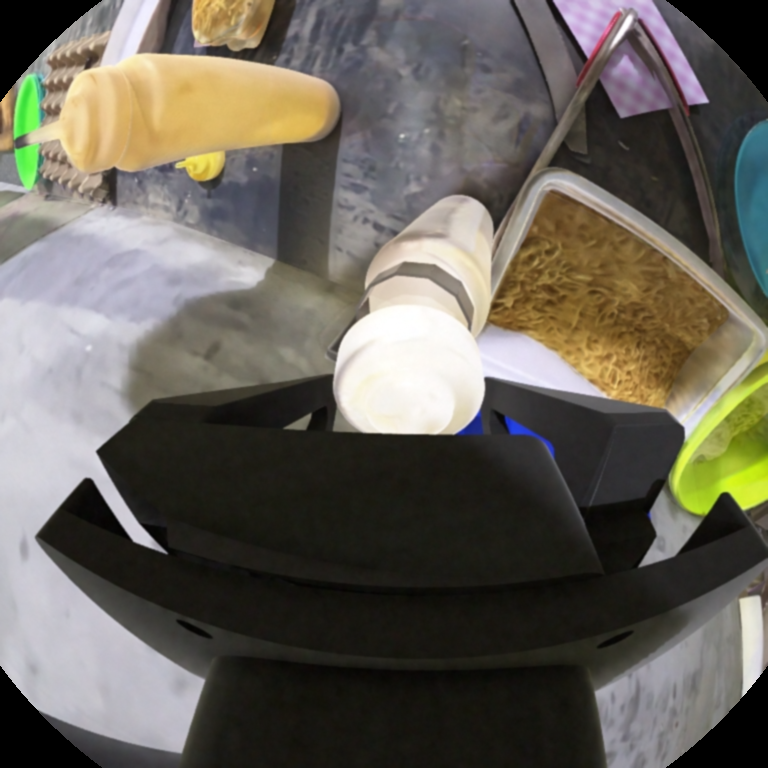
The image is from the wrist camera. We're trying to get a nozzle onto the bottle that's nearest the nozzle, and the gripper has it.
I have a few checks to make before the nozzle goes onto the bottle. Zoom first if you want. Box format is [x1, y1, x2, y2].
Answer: [270, 220, 530, 480]
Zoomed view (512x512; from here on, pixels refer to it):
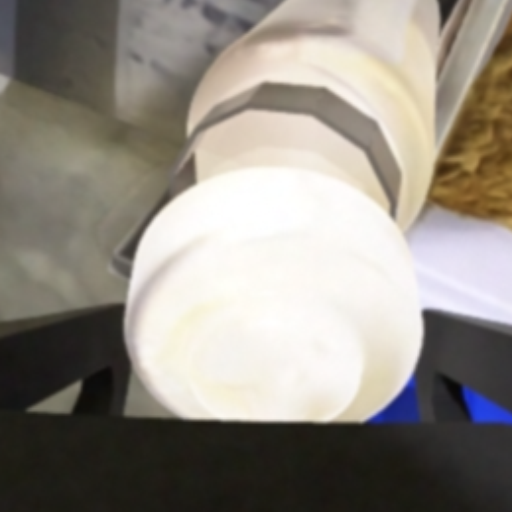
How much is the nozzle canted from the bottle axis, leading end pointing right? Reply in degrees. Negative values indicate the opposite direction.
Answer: -16
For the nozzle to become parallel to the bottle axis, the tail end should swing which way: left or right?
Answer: Left
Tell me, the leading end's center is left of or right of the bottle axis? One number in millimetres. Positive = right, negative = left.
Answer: 5.4
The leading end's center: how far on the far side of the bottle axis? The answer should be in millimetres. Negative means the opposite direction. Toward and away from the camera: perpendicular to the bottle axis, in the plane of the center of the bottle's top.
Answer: 3.2
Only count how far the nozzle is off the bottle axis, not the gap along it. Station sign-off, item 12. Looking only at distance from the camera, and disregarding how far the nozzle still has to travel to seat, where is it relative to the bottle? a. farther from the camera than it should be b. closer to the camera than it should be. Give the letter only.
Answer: a
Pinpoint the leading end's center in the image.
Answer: (274, 289)
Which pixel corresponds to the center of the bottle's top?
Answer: (278, 214)
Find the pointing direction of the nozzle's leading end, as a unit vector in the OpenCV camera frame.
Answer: [0.05, -0.73, 0.68]
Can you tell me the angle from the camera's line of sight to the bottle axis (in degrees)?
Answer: 33°
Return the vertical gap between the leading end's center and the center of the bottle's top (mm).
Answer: 19.2 mm
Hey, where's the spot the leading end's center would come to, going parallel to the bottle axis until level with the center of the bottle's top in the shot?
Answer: (296, 236)
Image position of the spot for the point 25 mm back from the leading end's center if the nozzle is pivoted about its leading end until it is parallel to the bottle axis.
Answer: (237, 379)
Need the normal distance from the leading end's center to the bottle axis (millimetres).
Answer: 6.3 mm
